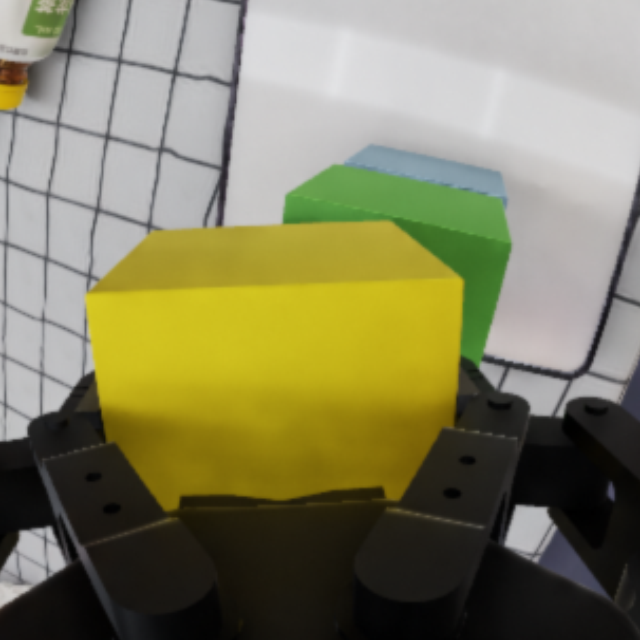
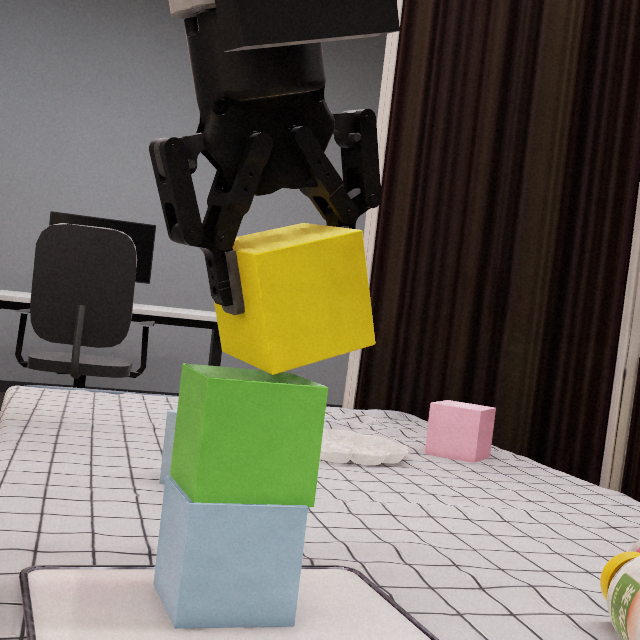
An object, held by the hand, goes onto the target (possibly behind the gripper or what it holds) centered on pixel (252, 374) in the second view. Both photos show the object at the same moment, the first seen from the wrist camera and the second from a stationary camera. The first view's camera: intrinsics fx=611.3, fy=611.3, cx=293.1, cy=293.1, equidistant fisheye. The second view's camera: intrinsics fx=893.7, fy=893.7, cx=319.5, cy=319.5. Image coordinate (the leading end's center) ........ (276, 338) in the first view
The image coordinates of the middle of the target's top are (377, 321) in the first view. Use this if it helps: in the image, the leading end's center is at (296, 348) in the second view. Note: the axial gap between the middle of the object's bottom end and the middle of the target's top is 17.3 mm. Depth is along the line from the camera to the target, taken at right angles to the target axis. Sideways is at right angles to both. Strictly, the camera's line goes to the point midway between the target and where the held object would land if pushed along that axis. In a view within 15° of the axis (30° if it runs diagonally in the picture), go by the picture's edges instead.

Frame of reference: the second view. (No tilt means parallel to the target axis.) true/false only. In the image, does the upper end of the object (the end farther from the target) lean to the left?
true
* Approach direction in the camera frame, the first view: [0.27, -0.33, 0.90]
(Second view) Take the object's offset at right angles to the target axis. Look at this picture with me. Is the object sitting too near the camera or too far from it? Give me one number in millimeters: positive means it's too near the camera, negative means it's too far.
-13.8 mm
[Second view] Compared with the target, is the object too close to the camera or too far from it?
Too far
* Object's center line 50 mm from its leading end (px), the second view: (285, 269)
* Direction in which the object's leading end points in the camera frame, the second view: [0.13, 0.96, 0.25]
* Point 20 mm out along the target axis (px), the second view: (256, 341)
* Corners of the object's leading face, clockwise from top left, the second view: (221, 352), (317, 325), (376, 344), (272, 375)
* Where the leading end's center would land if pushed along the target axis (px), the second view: (293, 376)
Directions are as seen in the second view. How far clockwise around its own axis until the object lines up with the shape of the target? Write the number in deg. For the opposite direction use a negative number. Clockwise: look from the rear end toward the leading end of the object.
10.0
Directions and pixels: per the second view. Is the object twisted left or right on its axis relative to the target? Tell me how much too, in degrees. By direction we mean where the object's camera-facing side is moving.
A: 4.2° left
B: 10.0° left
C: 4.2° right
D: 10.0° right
D
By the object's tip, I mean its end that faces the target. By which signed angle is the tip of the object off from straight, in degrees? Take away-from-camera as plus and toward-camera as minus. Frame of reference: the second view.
+12.6°
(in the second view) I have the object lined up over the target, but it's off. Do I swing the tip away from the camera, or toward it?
Toward the camera.
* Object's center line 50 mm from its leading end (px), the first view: (280, 411)
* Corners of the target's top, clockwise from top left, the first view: (283, 192), (514, 241), (459, 438), (259, 388)
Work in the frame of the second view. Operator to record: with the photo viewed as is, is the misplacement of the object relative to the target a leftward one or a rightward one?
Rightward
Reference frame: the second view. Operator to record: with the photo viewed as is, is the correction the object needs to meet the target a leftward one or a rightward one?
Leftward
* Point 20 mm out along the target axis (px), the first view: (367, 347)
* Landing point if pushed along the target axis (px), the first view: (291, 317)
